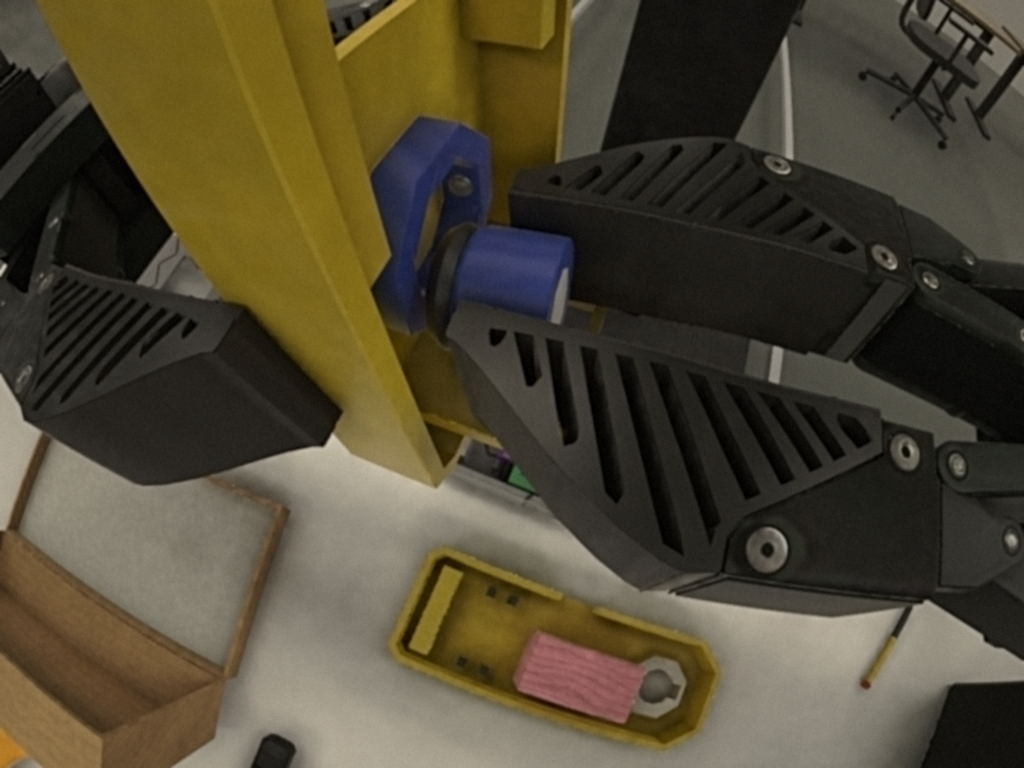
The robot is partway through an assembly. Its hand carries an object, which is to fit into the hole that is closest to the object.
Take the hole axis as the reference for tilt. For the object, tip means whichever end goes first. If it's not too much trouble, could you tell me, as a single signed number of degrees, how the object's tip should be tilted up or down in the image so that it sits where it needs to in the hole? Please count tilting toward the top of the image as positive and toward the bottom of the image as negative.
+6°

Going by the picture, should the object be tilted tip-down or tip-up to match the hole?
tip-up

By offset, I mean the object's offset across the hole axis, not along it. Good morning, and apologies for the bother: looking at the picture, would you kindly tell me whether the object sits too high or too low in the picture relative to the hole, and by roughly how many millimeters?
Too low, by 9 mm

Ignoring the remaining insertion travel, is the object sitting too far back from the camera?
No.

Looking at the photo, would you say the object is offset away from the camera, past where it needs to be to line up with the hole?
No
